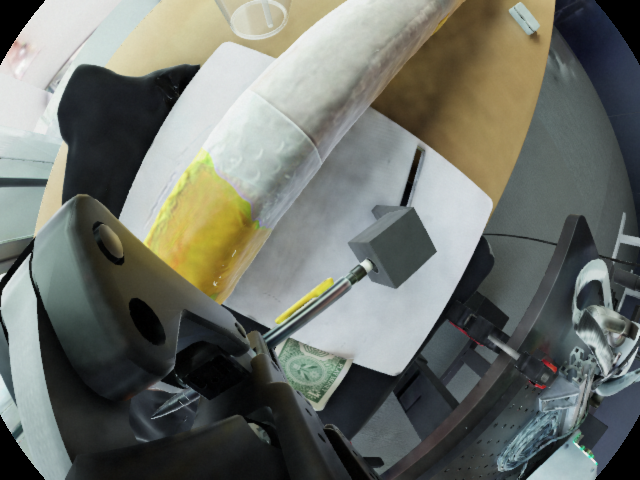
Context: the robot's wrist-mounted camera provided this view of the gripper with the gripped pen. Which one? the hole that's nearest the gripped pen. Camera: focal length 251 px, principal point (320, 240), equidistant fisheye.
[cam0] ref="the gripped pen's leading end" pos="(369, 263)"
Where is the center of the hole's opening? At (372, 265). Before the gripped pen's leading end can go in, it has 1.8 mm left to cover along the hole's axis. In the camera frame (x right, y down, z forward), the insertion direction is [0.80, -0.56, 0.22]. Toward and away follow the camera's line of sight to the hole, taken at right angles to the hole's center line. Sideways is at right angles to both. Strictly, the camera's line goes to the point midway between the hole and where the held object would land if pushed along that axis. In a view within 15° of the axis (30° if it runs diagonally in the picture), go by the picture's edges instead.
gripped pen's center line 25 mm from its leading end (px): (334, 292)
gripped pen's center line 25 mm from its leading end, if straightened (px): (332, 292)
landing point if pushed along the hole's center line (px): (371, 261)
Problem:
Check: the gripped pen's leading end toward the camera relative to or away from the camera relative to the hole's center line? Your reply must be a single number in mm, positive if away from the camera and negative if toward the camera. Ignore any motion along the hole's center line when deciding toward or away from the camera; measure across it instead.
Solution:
-4
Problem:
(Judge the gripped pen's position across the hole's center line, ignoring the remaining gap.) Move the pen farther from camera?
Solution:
Yes
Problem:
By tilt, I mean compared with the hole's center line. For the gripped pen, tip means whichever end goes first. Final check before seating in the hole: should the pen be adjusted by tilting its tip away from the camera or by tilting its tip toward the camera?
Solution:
It should be adjusted by tilting its tip 6° toward the camera.
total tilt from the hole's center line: 6 degrees
